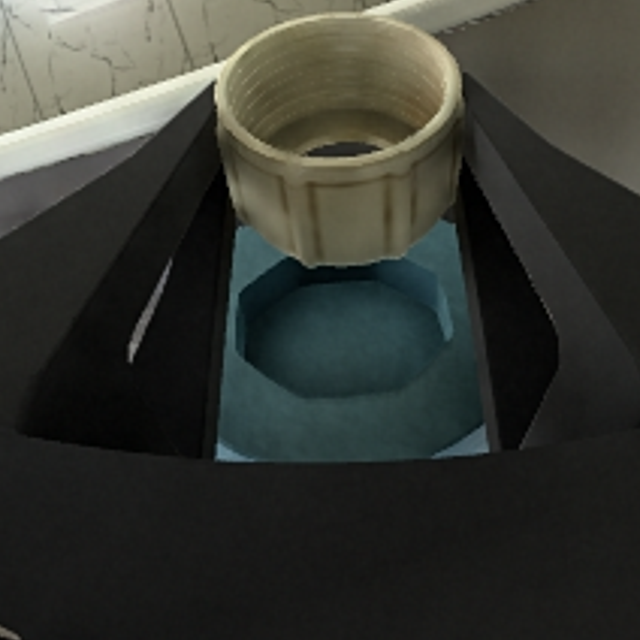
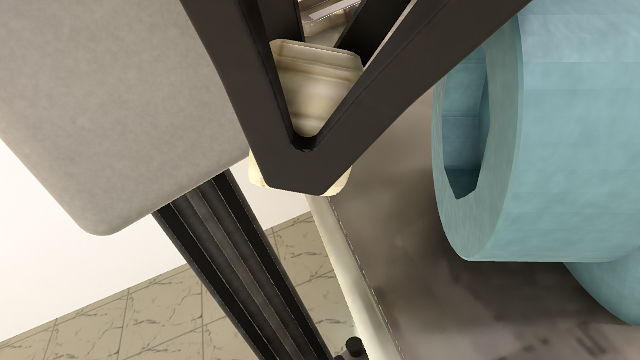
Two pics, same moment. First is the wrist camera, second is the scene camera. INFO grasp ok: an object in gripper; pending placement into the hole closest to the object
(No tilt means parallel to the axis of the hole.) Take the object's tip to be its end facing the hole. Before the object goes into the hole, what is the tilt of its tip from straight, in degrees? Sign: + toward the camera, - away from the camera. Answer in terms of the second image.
-6°

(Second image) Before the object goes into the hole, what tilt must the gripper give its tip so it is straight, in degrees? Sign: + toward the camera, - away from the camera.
+6°

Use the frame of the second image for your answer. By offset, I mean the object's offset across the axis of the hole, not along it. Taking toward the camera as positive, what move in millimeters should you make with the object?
4.1 mm

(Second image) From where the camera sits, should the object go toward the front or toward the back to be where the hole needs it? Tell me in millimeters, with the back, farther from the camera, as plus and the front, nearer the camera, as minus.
-4.1 mm

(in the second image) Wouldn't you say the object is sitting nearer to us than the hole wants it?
No

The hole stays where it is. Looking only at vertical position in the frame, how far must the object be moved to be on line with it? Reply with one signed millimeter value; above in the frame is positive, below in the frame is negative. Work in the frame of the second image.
+2.5 mm

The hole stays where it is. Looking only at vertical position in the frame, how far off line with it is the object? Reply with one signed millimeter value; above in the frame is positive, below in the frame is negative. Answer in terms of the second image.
-2.5 mm

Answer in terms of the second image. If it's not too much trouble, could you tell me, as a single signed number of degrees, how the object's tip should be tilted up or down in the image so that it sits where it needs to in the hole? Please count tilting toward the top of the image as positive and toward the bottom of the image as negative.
+9°
